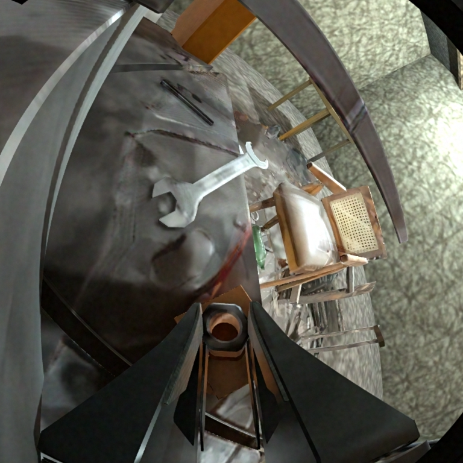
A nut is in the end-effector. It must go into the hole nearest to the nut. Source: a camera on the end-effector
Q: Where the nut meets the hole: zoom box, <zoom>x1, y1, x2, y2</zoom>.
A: <zoom>160, 290, 270, 400</zoom>
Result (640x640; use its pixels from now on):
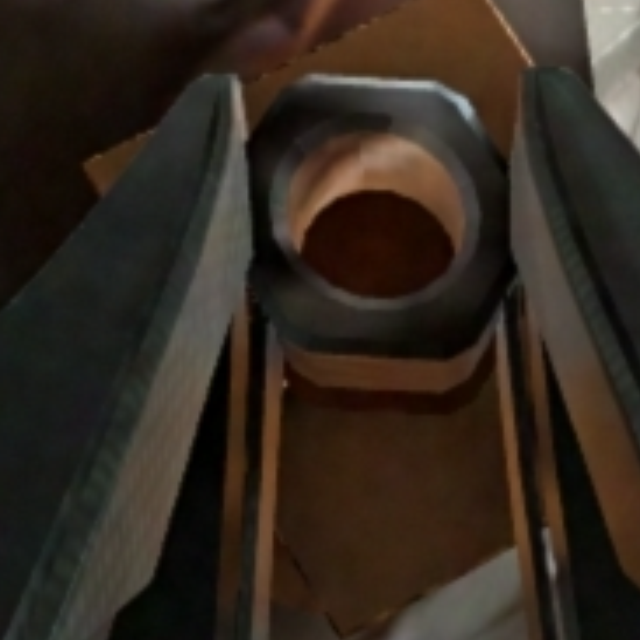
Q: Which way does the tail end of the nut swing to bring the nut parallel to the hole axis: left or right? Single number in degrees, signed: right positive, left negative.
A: 0
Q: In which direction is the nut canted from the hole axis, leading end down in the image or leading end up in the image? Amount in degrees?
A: Down, 3°
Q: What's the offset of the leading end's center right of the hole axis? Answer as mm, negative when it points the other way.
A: -0.1
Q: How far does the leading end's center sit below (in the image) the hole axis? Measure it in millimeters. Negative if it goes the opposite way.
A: -0.4
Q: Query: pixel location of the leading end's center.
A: [378, 266]
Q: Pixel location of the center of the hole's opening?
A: [380, 274]
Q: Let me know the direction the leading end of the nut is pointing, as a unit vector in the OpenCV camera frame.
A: [-0.01, 0.66, 0.75]
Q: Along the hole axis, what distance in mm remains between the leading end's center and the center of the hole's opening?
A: Hard to tell when looking along the axis: probably 0 to 7 mm. A side view would settle it.
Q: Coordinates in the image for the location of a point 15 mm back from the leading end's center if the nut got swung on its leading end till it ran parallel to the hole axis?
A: [376, 223]
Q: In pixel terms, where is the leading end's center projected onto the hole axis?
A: [380, 271]
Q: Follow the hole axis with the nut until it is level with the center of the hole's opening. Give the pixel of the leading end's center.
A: [379, 269]
